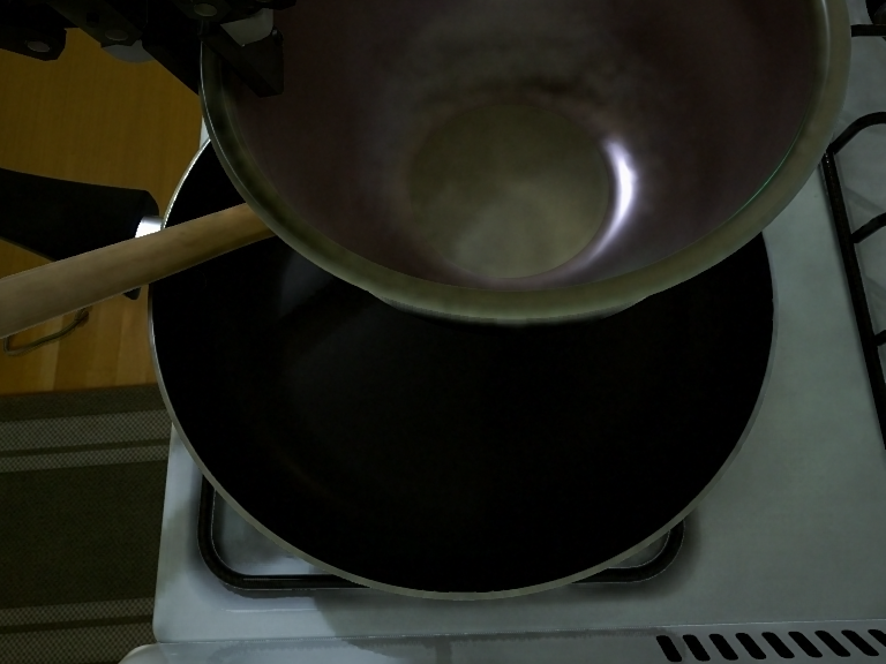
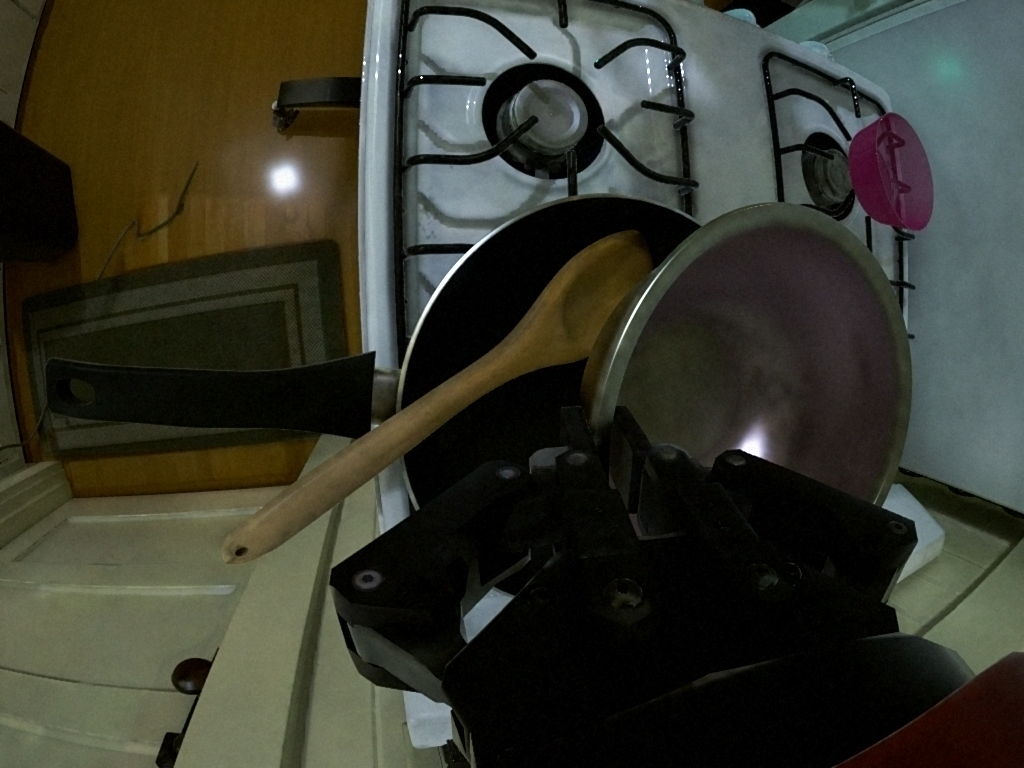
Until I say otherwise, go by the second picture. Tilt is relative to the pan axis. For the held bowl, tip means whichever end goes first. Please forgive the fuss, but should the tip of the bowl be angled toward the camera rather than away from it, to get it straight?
Yes

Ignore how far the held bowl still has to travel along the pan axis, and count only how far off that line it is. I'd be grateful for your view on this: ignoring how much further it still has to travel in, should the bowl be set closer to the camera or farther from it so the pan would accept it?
closer

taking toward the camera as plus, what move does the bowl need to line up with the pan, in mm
+9.6 mm

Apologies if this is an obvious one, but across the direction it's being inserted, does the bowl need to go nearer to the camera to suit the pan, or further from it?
nearer

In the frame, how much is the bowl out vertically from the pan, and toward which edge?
24.1 mm, toward the top edge
